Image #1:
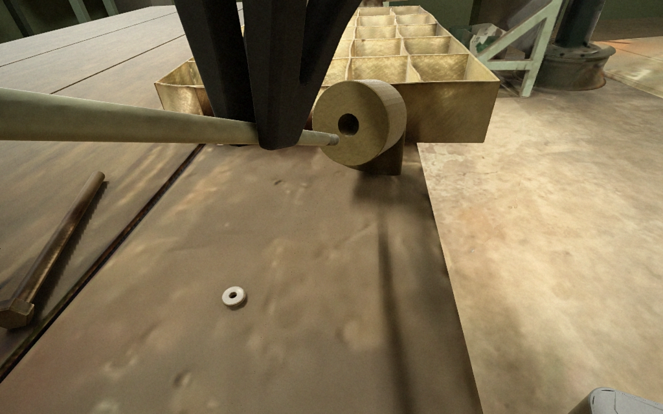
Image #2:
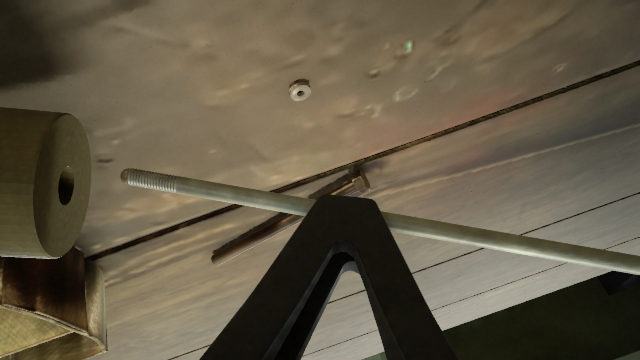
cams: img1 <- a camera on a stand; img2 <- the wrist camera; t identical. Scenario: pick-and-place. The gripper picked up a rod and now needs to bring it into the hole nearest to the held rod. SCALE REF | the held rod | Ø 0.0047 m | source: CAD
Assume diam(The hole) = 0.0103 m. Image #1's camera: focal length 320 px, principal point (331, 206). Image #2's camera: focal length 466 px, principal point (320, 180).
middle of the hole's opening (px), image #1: (348, 125)
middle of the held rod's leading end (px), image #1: (335, 140)
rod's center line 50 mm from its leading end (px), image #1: (286, 136)
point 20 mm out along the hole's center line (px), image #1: (328, 131)
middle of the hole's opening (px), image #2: (66, 185)
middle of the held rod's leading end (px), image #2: (122, 175)
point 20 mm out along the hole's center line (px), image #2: (146, 191)
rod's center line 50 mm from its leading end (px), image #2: (303, 206)
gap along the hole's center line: 13.0 mm
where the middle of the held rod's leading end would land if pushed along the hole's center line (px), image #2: (71, 171)
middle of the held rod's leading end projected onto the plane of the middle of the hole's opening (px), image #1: (347, 135)

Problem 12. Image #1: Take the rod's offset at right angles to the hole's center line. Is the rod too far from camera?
Yes

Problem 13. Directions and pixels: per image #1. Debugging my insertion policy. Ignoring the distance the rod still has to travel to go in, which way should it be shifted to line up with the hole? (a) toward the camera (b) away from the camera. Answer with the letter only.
a

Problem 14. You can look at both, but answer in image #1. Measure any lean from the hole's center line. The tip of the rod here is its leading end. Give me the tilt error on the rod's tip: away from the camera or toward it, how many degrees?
Away from the camera, 12°

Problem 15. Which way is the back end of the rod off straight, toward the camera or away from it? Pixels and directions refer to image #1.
Toward the camera, by 12°.

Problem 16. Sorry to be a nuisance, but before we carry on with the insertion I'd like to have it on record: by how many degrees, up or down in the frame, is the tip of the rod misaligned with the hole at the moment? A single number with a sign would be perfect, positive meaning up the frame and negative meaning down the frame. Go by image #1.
-7°

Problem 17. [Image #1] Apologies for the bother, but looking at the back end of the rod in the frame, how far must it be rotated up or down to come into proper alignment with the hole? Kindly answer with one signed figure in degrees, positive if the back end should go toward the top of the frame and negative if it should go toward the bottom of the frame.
-7°

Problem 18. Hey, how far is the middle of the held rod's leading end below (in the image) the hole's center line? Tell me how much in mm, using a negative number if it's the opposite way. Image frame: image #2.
-3.9

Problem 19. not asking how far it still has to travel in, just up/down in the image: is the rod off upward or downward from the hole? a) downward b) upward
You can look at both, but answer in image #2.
b
